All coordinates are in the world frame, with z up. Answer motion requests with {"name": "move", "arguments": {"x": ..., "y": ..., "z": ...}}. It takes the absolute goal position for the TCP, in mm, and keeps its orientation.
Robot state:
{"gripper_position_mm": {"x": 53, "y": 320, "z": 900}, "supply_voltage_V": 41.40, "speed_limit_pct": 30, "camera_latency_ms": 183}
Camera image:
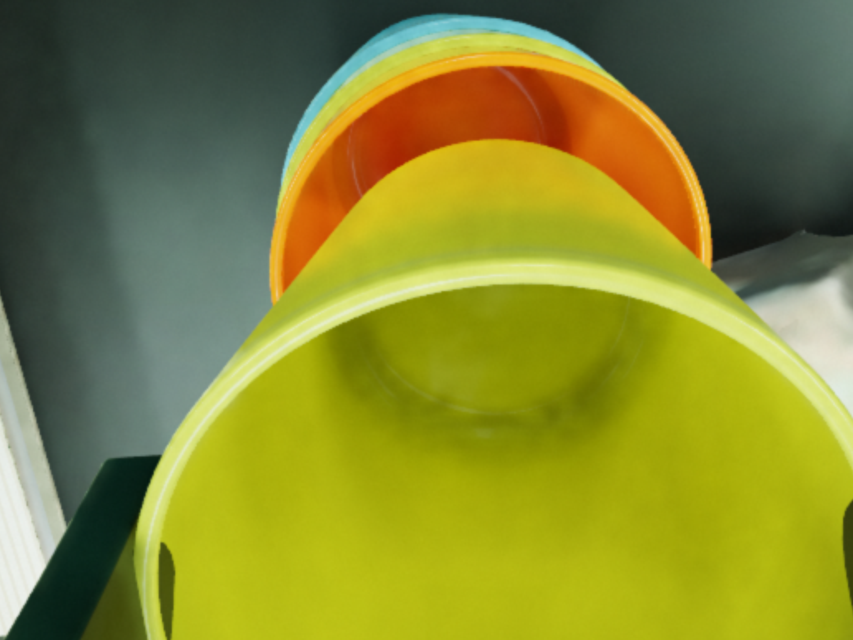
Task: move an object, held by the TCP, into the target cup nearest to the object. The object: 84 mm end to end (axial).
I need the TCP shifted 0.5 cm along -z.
{"name": "move", "arguments": {"x": 53, "y": 320, "z": 895}}
